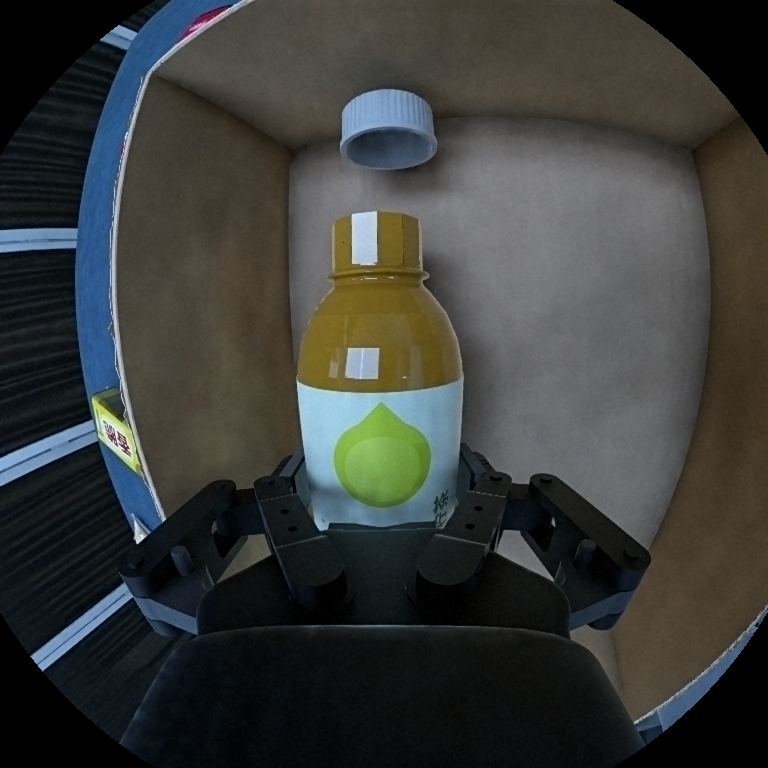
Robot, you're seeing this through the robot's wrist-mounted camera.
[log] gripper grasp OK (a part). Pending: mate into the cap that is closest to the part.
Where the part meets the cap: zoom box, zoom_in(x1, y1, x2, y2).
zoom_in(210, 50, 660, 500)
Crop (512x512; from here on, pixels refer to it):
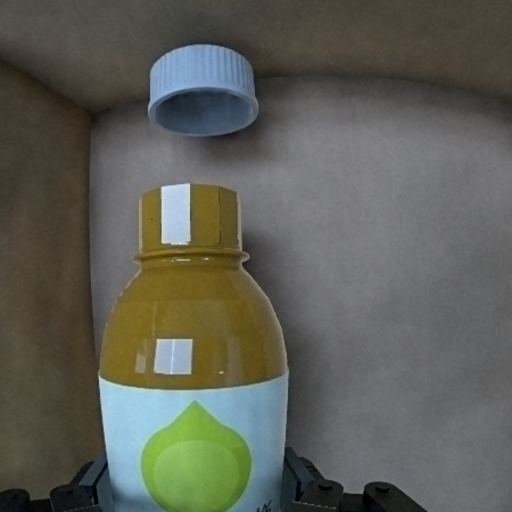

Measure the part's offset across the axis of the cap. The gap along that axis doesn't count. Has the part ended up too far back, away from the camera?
No

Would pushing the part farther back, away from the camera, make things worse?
No

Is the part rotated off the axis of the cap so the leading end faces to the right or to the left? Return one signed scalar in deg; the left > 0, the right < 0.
-1

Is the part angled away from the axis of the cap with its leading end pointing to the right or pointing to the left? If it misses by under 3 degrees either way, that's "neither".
neither

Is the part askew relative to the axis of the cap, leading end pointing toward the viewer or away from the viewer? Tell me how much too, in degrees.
away, 1 degree

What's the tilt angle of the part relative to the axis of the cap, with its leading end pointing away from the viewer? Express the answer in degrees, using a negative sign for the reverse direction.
+1
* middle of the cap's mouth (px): (203, 114)
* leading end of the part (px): (189, 199)
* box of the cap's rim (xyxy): [154, 89, 252, 134]
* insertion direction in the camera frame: [-0.03, -0.97, -0.24]
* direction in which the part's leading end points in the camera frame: [-0.02, -0.97, -0.23]
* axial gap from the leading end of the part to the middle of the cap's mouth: 0.0366 m
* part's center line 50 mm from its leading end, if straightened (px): (194, 338)
